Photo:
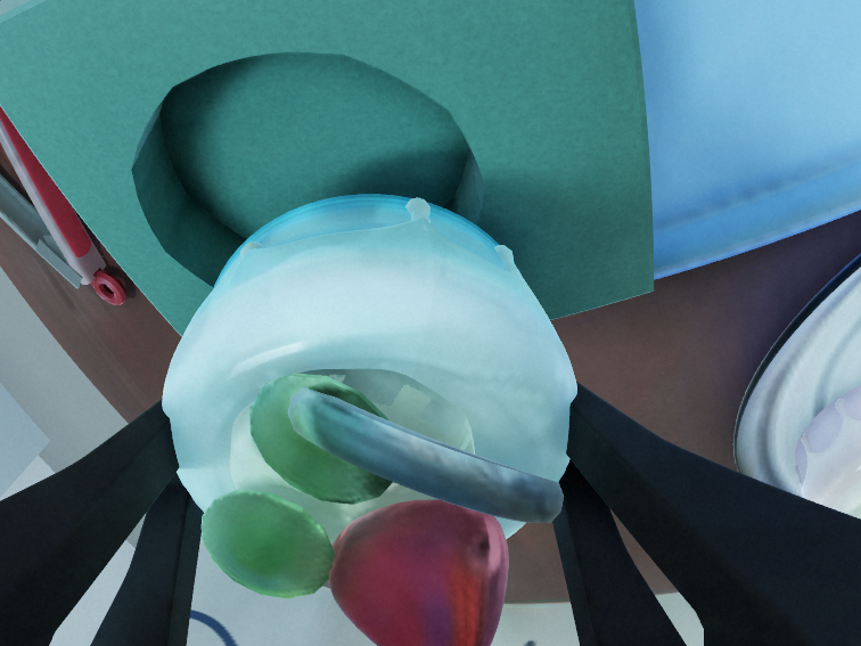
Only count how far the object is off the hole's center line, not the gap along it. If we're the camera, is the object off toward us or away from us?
away from us

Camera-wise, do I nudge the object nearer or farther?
nearer

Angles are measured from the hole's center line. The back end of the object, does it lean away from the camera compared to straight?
No

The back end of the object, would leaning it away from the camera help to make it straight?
Yes

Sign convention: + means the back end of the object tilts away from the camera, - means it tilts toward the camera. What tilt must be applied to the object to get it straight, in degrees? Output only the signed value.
+23

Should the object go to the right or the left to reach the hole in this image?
The left

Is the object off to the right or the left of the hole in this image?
The right

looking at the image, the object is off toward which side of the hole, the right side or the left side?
the right side
